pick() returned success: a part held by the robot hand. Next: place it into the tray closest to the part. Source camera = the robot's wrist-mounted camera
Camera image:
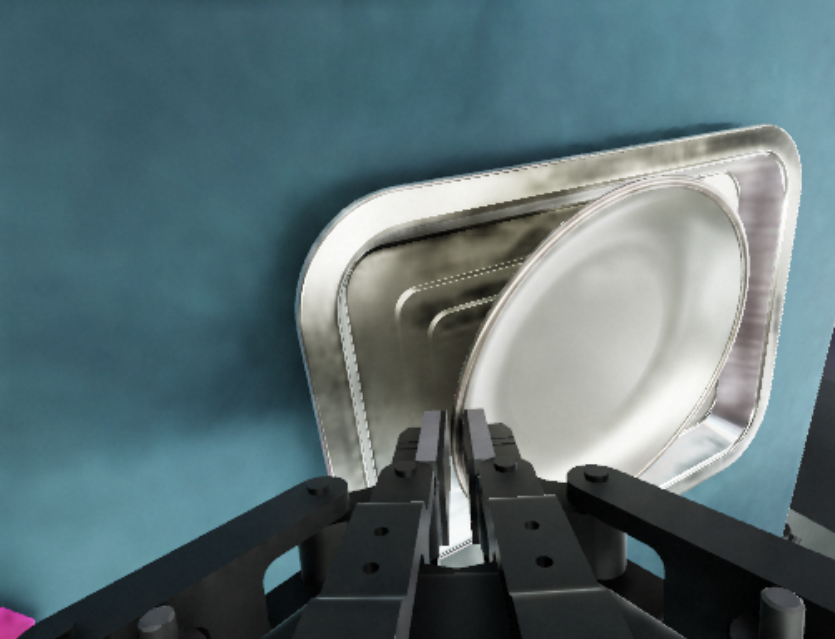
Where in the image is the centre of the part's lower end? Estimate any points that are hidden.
(589, 354)
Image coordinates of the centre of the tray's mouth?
(610, 374)
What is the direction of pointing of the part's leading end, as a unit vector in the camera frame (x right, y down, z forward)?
[-0.48, -0.41, 0.78]
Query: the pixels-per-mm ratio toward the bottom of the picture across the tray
2.4
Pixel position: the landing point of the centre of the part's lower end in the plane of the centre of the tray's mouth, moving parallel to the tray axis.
(567, 344)
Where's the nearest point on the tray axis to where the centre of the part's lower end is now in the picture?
(633, 384)
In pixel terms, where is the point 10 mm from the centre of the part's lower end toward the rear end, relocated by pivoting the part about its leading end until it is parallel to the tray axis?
(609, 364)
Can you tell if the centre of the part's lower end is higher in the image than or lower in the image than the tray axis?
higher
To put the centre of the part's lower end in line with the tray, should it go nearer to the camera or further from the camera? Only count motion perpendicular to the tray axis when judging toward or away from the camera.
further
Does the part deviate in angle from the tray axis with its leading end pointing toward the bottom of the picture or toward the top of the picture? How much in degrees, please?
up, 7°
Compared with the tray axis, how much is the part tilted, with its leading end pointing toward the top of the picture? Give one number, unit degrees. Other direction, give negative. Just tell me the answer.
7
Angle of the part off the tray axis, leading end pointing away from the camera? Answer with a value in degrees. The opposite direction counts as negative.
-5
